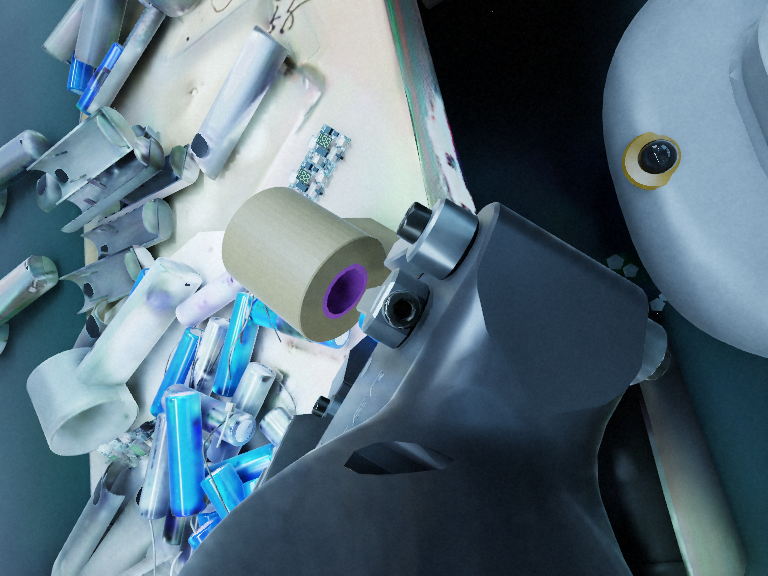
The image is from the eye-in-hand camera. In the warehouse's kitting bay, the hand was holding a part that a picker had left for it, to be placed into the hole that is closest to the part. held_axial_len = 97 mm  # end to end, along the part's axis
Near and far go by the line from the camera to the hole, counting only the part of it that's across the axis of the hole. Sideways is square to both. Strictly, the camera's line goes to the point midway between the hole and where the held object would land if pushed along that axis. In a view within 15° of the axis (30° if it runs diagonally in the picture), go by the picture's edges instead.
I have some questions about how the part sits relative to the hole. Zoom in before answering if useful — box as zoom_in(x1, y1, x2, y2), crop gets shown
zoom_in(310, 240, 430, 360)
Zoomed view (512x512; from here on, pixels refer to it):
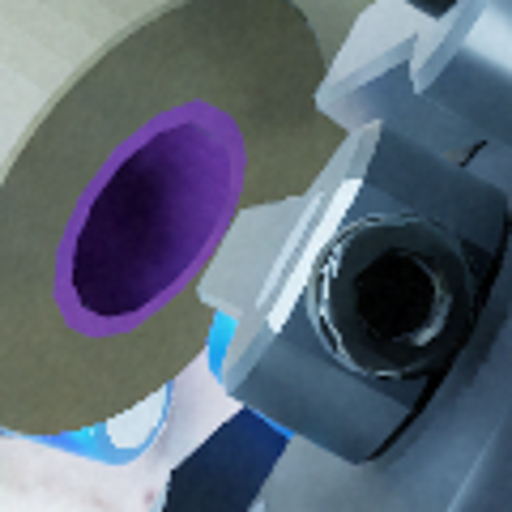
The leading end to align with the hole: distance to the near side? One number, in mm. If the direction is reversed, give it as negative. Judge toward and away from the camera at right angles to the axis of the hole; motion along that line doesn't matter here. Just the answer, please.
-3
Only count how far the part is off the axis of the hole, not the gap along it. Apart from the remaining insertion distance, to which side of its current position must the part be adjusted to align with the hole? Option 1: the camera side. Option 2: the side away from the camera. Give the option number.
2
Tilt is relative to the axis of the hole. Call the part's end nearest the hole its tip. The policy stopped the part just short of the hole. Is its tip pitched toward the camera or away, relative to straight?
Its tip is pitched toward the camera.
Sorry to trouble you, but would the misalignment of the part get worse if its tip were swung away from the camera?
No
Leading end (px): (270,296)
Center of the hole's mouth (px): (156,220)
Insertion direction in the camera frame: [-0.73, -0.48, 0.48]
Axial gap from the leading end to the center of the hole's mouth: 16 mm
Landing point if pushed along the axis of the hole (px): (145,208)
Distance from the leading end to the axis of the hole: 3 mm
